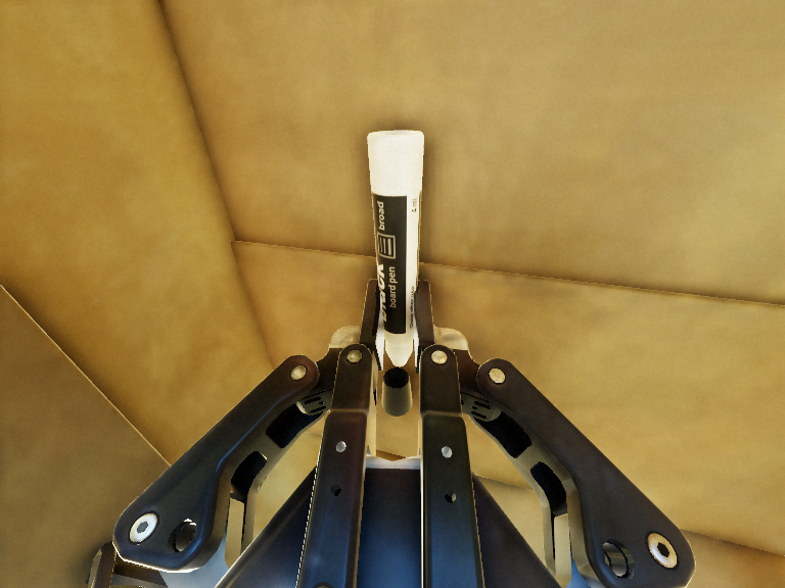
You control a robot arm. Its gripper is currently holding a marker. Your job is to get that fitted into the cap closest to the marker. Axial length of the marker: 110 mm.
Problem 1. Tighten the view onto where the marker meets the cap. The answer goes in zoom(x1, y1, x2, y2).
zoom(310, 280, 440, 410)
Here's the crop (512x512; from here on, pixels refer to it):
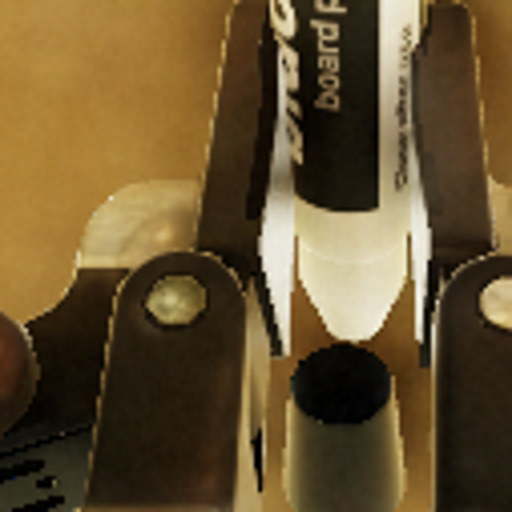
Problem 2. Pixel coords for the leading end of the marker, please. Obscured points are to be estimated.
(353,318)
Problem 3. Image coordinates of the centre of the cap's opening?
(341,384)
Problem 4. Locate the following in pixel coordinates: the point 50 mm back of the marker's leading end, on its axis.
(348,25)
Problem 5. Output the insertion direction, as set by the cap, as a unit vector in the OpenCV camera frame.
[0.03, 0.83, 0.55]
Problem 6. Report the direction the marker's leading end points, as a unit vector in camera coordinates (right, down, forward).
[0.03, 0.82, 0.58]
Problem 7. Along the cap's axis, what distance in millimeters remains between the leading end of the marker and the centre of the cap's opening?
13 mm
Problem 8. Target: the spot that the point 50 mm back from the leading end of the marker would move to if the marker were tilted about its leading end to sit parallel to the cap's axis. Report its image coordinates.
(347,18)
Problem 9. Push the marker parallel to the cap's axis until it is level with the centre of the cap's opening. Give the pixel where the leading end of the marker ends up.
(355,378)
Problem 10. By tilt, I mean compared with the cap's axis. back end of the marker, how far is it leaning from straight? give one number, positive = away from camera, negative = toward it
-2°
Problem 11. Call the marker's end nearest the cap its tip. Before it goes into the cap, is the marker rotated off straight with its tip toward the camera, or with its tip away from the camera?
It's rotated with its tip away from the camera.
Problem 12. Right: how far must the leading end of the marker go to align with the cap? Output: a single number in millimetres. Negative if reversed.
-2
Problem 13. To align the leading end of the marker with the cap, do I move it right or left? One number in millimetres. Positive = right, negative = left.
-2
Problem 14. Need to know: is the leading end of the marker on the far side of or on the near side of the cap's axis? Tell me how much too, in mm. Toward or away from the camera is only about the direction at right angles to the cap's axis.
Far side, 1 mm
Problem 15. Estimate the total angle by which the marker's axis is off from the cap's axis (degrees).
2 degrees
